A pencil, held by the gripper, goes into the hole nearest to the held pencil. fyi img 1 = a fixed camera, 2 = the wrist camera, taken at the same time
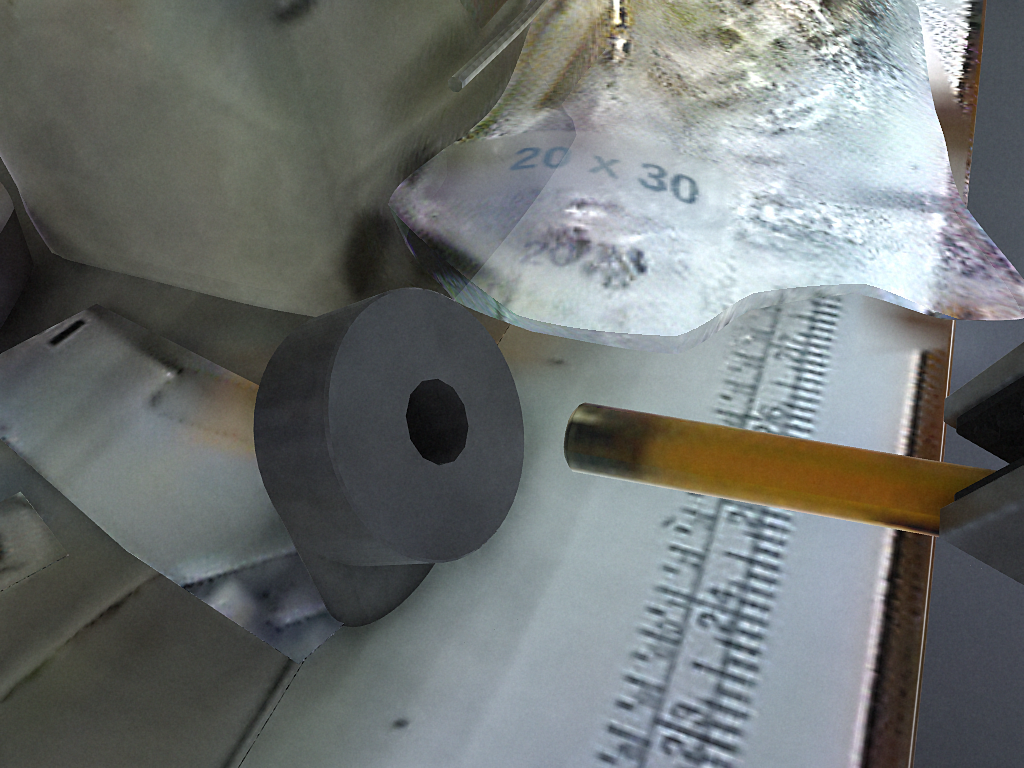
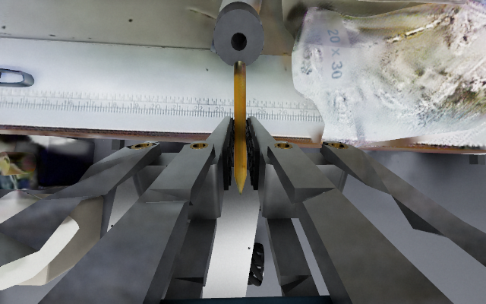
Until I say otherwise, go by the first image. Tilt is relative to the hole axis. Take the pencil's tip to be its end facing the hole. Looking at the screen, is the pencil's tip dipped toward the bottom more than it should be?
No
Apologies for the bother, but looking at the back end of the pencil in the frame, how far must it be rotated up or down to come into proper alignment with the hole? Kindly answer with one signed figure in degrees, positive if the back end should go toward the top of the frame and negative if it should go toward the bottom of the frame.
+19°
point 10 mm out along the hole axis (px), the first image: x=479, y=413
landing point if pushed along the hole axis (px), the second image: x=239, y=52
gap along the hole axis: 23.8 mm
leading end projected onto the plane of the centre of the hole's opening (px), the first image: x=468, y=452
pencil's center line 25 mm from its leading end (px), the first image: x=724, y=461
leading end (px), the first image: x=572, y=435
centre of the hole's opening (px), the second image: x=238, y=42
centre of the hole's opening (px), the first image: x=438, y=421
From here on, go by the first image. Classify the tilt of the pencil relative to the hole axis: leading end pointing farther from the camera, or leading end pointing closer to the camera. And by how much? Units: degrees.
17° closer
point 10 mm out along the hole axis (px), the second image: x=239, y=46
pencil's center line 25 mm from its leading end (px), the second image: x=239, y=89
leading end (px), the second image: x=239, y=64
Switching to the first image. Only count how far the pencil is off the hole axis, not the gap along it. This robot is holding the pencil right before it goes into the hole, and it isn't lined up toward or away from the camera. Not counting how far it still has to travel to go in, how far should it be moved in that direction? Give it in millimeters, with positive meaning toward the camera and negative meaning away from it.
+6.4 mm
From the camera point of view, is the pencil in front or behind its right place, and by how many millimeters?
Behind, 6.4 mm
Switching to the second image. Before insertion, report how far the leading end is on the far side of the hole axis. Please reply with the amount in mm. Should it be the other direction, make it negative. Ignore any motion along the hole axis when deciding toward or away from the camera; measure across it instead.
9.1
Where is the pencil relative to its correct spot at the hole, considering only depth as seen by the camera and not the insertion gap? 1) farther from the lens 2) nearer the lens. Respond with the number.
1
